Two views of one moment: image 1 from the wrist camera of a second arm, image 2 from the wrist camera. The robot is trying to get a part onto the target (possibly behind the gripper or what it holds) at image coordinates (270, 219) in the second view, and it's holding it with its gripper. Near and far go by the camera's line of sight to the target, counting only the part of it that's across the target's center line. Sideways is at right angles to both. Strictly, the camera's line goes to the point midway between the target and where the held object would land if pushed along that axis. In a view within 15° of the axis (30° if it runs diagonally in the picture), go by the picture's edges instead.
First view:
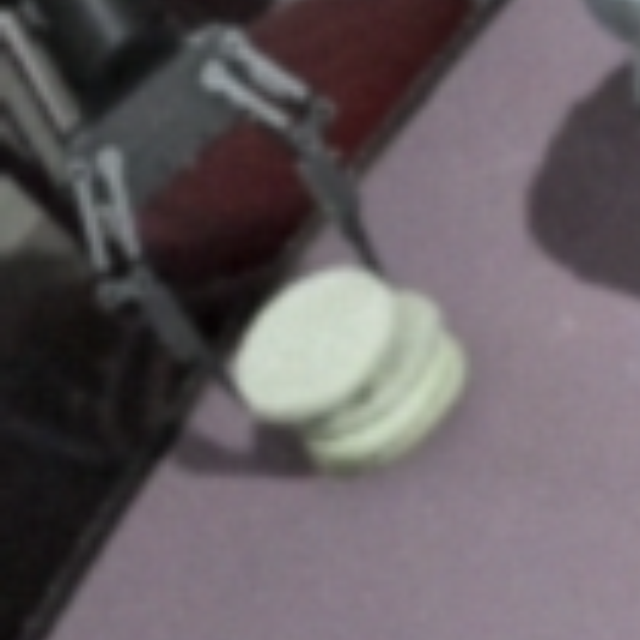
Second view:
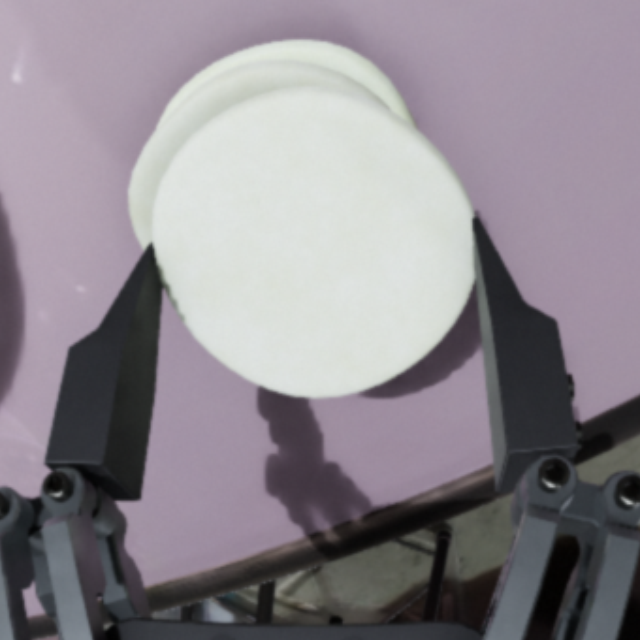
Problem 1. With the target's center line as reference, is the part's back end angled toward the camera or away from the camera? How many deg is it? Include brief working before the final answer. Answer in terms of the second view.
Leading end at (314, 243)
10 mm back along its center line: (310, 258)
If it were straight, that would be at (309, 264)
The difference has a component of 5.9 px toward the camera
At about 3.92 px/mm, that's 5.9 / 3.92 = 1.5 mm
Its back end leans asin(1.5 / 10) = 9° that way, so its leading end points away from the camera
So: toward, 9°
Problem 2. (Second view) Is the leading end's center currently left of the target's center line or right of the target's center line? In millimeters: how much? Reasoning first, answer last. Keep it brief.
Leading end at (314, 243), target at (270, 219)
Gap along the axis ≈ 8.6 mm
Pushed straight on, it lands at (317, 227)
Its miss has a component of 47.4 px right
Scale that way ≈ 4.08 px/mm
Offset = 47.4 / 4.08 = 11.6 mm
So: right, 11.6 mm
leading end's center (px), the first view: (320, 351)
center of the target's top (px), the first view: (354, 352)
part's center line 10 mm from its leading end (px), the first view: (309, 334)
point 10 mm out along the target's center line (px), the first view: (342, 333)
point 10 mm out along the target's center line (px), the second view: (264, 238)
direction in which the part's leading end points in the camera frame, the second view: [0.14, -0.32, 0.94]
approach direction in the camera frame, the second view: [0.16, -0.45, 0.88]
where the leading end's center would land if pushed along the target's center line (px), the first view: (331, 368)
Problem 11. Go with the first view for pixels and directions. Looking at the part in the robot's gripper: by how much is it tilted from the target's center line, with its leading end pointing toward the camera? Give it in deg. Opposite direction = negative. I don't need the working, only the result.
-9
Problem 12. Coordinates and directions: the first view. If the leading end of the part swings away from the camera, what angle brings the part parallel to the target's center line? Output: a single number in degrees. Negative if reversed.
-9
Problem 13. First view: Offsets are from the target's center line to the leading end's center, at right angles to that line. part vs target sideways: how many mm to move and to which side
11.6 mm, right
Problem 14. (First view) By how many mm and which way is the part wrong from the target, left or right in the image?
11.6 mm left
